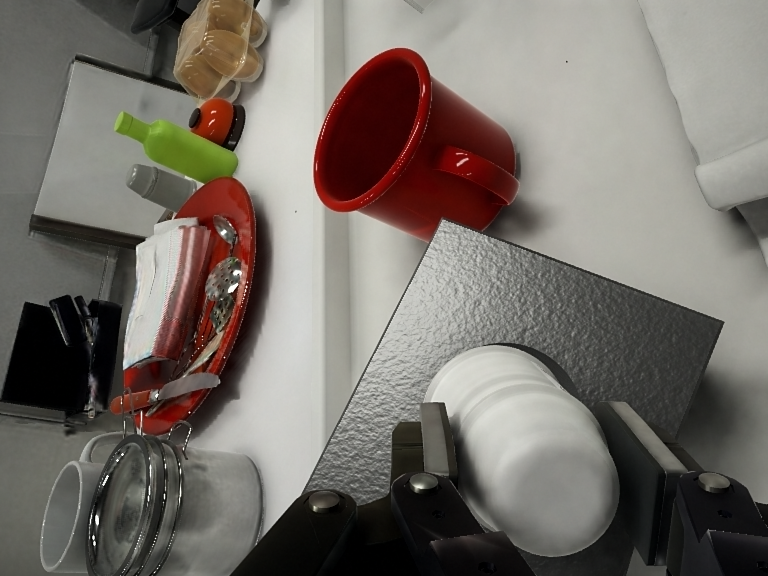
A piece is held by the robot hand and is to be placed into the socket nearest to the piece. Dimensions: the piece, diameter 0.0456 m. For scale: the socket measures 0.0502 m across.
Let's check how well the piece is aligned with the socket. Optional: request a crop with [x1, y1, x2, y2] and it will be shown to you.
[270, 150, 680, 560]
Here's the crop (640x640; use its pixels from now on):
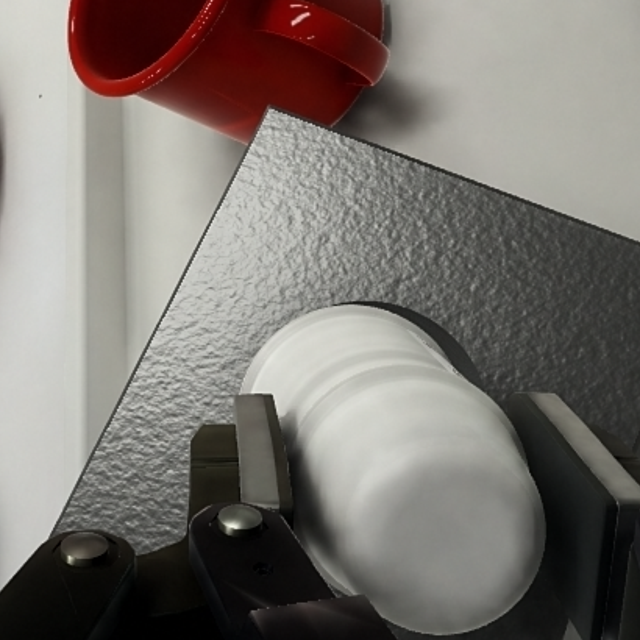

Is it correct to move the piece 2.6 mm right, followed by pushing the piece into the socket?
Not yet. Swing the piece's back end 13 degrees left and 20 degrees up in the image, pivoting on its leading end. Then make that move, and guide it straight in.

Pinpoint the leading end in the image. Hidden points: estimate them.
[349, 417]

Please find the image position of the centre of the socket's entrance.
[365, 417]

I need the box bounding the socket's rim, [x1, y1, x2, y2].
[248, 301, 489, 542]

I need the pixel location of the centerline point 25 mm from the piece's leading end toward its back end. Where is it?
[373, 448]

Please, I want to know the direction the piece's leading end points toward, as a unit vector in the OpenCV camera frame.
[0.01, -0.02, 1.00]

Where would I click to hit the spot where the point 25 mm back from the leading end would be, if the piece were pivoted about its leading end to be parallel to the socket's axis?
[338, 399]

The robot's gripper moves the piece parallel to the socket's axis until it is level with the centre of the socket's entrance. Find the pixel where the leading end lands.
[353, 422]

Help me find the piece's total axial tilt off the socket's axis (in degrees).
24
